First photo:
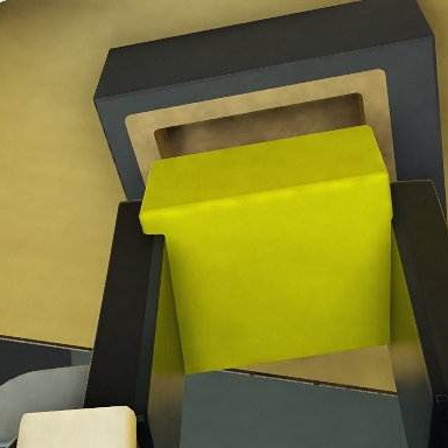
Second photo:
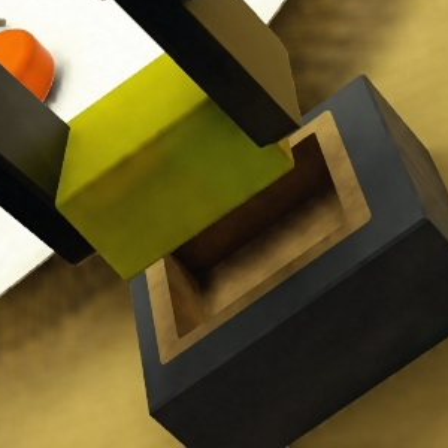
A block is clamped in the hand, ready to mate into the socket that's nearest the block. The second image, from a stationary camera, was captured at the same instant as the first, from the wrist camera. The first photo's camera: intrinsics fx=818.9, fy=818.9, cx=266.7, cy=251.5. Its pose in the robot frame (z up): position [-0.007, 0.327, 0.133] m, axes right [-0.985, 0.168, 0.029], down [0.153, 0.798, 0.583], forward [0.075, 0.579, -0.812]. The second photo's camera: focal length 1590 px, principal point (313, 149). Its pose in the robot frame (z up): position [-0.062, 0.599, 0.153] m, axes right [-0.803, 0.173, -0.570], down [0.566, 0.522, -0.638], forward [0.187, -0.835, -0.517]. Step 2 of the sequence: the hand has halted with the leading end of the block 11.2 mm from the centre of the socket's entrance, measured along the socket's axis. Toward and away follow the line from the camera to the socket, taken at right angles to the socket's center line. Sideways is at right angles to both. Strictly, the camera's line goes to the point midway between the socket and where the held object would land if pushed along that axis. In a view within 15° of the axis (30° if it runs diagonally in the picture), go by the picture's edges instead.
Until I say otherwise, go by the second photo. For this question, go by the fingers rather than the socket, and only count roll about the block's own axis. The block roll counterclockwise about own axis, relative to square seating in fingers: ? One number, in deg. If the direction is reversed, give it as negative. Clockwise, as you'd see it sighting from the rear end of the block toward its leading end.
6

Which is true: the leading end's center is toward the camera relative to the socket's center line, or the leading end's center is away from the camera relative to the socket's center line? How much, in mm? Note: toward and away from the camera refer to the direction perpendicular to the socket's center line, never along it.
0 mm

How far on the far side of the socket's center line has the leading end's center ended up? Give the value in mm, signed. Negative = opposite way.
0

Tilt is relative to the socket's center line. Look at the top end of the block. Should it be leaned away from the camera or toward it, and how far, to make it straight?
Toward the camera, 5 degrees

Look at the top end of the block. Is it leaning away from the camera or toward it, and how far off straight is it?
Away from the camera, 5 degrees

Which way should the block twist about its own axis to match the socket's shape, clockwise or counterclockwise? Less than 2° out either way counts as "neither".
neither

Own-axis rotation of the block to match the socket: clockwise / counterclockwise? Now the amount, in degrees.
1° counterclockwise
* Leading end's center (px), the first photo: (274, 221)
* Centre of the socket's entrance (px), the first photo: (271, 185)
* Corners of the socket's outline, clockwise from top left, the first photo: (152, 129), (361, 91), (380, 236), (193, 267)
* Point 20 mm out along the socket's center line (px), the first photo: (276, 259)
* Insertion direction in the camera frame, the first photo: [-0.03, -0.58, 0.81]
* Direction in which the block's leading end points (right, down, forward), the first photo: [-0.02, -0.50, 0.87]
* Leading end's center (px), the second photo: (206, 185)
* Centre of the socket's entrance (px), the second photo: (248, 232)
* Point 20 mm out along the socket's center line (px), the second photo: (170, 151)
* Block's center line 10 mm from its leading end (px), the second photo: (166, 140)
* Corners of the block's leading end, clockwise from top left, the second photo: (125, 200), (280, 92), (297, 168), (126, 285)
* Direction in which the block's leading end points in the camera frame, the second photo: [0.58, 0.70, 0.43]
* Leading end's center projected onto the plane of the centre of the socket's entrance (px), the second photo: (249, 229)
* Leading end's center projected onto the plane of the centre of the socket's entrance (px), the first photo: (272, 182)

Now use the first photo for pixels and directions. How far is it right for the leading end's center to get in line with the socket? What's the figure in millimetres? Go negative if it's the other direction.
0

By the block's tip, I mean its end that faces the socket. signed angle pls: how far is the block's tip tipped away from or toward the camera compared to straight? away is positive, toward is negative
+6°
